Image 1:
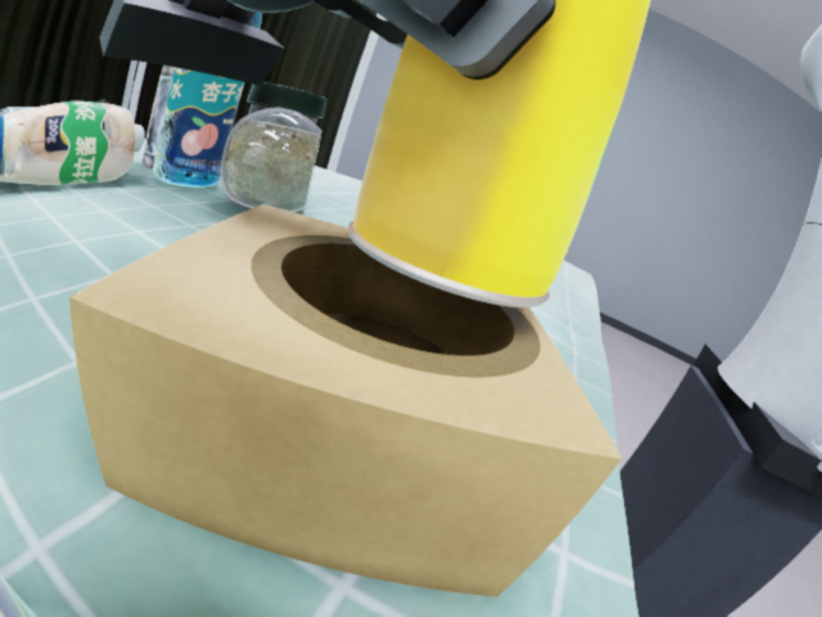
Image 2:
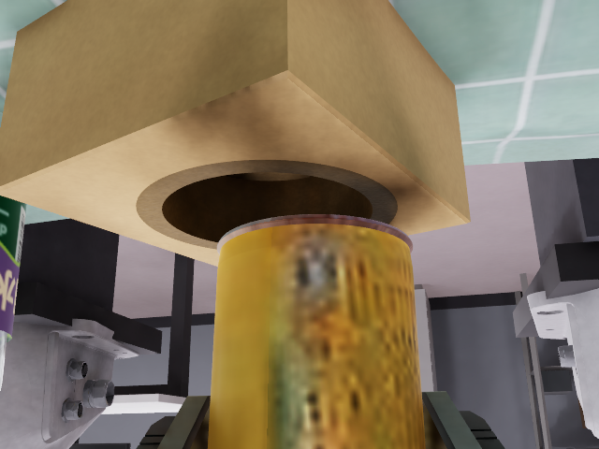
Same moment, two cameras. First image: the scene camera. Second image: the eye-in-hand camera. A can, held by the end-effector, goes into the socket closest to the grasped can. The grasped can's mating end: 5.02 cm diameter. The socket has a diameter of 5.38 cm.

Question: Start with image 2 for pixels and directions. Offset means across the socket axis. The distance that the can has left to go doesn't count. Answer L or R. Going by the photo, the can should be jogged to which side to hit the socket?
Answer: L
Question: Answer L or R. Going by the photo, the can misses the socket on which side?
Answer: R
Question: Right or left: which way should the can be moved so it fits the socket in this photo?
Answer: left
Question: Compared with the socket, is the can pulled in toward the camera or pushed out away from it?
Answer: Pushed out
